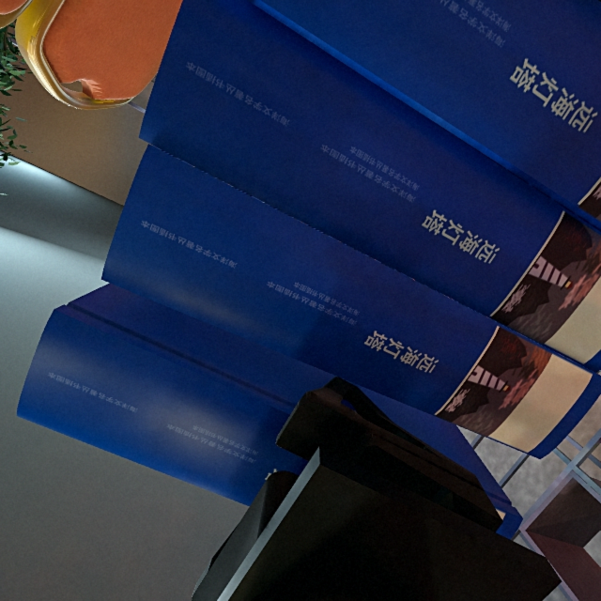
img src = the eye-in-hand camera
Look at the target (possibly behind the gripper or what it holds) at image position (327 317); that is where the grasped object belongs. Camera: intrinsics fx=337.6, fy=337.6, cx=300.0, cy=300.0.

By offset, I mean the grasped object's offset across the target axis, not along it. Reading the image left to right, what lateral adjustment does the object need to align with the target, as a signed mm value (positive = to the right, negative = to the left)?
+1 mm
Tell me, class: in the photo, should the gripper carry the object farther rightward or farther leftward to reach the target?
It should carry it farther rightward.
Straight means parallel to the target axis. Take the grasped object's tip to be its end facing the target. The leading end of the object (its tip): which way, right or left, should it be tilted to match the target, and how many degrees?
Left, 2°
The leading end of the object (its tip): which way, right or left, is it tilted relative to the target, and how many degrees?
Right, 2°
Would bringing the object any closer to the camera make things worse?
Yes
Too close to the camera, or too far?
Too close.
